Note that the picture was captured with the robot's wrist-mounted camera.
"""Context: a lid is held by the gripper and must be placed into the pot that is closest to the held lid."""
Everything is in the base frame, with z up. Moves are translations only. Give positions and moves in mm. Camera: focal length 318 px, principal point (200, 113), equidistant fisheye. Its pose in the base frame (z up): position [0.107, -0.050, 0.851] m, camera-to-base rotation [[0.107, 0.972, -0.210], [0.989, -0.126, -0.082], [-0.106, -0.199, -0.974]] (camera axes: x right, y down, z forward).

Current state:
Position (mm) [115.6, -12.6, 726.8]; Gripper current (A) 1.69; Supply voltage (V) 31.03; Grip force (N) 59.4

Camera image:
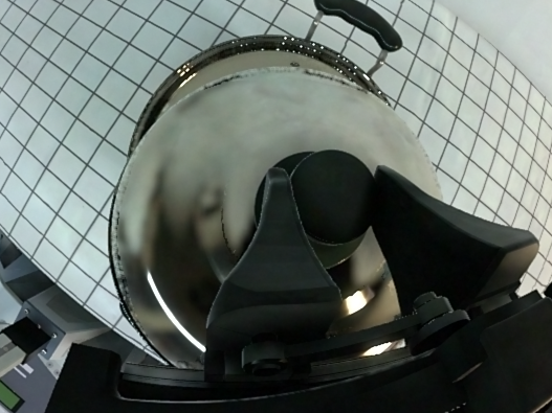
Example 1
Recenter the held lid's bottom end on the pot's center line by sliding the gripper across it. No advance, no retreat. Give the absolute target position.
[85.3, -12.3, 726.8]
